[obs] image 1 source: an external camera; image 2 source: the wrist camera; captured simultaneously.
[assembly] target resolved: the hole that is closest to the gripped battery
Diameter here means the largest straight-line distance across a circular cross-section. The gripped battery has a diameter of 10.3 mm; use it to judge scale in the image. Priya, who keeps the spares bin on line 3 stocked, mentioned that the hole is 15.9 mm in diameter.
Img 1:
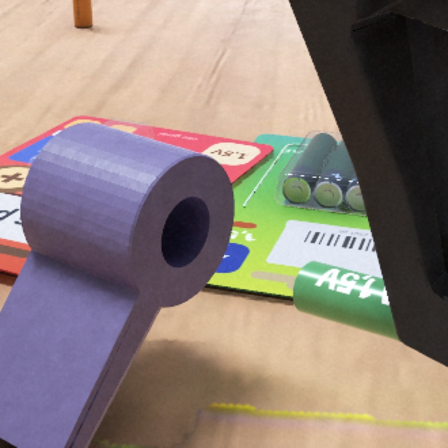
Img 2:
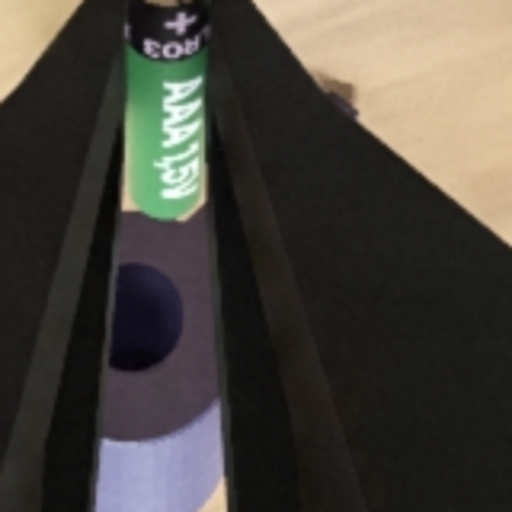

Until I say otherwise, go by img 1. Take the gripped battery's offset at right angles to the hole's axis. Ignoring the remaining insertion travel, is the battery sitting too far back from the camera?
No.
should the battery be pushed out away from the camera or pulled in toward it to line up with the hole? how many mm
pushed out away from the camera, 4.1 mm
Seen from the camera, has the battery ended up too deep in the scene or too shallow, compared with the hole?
Too shallow
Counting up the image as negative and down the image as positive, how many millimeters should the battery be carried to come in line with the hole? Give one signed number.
-2.2 mm
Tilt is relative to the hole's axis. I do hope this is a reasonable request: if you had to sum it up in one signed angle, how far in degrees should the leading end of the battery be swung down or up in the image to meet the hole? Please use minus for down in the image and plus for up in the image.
+4°
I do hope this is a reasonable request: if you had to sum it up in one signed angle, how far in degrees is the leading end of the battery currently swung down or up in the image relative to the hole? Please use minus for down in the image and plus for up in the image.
-4°
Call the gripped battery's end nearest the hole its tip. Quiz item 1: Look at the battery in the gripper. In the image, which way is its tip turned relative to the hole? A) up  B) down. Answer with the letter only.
B
